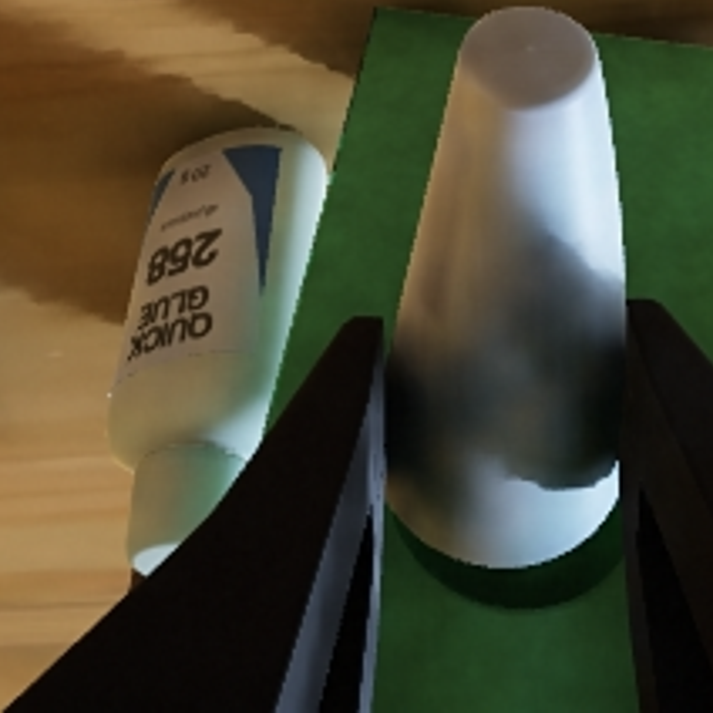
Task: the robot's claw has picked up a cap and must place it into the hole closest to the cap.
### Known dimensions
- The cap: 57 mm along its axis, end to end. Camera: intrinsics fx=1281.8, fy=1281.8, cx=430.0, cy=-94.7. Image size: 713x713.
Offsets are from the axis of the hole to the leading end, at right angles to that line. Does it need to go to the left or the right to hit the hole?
right
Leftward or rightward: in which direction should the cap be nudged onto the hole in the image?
Rightward
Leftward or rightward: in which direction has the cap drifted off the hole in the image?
Leftward
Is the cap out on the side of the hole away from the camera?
No
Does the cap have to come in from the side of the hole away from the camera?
No
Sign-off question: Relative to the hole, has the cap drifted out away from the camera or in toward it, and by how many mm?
In toward the camera, 10.3 mm
